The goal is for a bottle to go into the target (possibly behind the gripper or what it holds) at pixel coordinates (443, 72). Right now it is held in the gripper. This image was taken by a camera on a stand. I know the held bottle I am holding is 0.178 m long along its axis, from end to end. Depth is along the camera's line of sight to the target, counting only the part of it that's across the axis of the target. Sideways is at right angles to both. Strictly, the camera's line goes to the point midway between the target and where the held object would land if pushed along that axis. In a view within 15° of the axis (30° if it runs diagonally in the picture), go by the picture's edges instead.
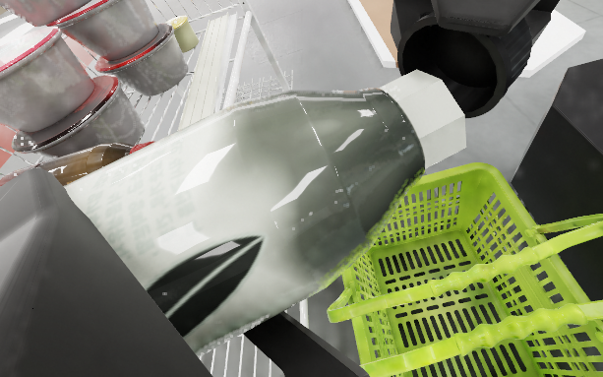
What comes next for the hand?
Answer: Tilt the bottle's back end 17 deg down in the image and 11 deg towards the camera, pivoting on its leading end. Shift the bottle 6.1 mm up in the image and 5.1 mm towards the camera. Then guide it straight in.
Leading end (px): (433, 112)
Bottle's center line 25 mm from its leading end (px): (357, 151)
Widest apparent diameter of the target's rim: 102 px
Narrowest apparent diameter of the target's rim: 80 px
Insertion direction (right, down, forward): [0.72, -0.63, 0.30]
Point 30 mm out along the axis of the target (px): (374, 138)
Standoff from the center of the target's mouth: 8.5 mm
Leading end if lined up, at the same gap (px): (425, 89)
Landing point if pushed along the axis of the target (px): (450, 95)
